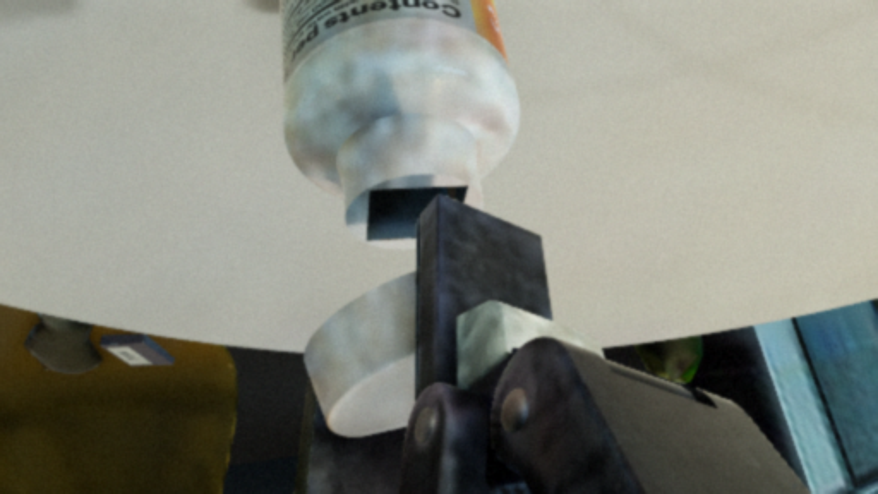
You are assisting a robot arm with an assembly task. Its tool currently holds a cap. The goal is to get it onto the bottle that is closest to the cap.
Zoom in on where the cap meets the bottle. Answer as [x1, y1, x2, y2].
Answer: [200, 0, 690, 490]
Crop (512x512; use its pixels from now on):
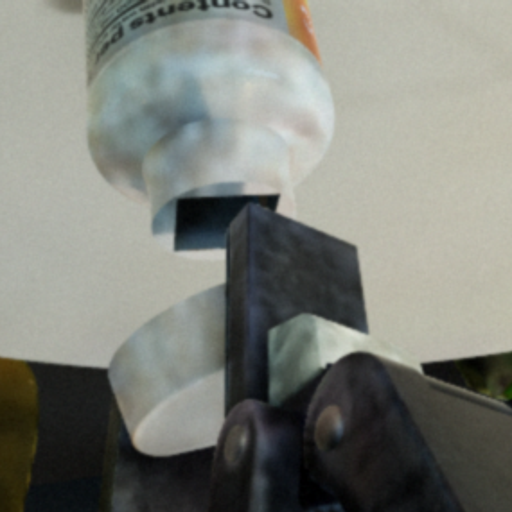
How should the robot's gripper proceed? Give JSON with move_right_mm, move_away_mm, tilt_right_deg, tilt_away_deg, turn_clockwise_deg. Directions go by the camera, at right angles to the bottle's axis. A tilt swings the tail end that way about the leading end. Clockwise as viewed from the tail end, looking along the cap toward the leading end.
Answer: {"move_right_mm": 4.4, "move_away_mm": 16.0, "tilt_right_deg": -16, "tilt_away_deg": -1, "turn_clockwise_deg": 0}
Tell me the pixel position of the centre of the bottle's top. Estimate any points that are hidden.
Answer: (224, 224)
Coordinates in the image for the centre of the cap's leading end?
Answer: (216, 337)
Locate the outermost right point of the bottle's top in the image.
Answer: (297, 214)
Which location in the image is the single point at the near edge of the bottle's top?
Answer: (220, 182)
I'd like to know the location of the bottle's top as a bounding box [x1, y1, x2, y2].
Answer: [152, 181, 296, 260]
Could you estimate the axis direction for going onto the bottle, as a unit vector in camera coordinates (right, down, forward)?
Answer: [-0.13, -0.86, 0.49]
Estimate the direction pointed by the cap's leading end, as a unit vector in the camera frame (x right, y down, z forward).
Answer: [-0.40, -0.81, 0.44]
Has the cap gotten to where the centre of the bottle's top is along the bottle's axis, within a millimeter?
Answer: No
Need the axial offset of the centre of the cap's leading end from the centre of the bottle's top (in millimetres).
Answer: 32.7 mm
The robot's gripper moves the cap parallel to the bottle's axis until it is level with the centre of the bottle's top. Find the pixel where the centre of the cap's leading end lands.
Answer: (197, 183)
